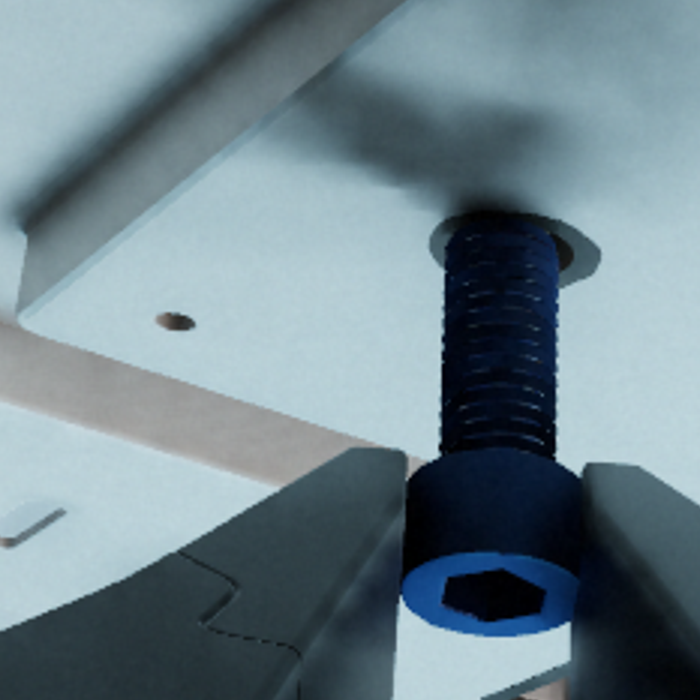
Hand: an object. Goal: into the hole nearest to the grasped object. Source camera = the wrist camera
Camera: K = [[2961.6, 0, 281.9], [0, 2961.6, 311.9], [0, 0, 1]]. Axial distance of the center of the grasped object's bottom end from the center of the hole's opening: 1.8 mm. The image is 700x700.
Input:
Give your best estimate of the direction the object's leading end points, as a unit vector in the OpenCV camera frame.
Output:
[0.06, -0.84, 0.53]
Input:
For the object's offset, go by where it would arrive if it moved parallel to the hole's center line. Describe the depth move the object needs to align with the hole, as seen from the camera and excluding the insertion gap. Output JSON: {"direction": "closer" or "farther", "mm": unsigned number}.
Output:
{"direction": "farther", "mm": 3.8}
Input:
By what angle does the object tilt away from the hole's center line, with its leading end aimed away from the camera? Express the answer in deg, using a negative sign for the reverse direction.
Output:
7
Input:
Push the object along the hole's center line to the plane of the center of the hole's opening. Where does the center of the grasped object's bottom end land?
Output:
(504, 227)
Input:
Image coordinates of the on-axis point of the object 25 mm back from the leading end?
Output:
(493, 557)
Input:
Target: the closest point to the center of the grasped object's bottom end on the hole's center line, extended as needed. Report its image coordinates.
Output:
(512, 274)
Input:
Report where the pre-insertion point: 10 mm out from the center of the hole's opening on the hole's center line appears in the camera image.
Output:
(502, 375)
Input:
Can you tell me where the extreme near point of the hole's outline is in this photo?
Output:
(516, 224)
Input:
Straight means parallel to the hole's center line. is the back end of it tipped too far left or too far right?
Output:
right
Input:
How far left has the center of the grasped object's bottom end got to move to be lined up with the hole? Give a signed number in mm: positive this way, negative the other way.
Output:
-0.9
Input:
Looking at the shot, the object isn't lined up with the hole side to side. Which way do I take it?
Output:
Right
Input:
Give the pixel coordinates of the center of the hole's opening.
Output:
(514, 251)
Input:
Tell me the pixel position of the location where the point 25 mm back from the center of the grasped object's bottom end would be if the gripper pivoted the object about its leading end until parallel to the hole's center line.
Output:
(472, 573)
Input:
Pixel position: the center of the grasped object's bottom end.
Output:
(502, 249)
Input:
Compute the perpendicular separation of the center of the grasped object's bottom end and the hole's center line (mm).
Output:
3.9 mm
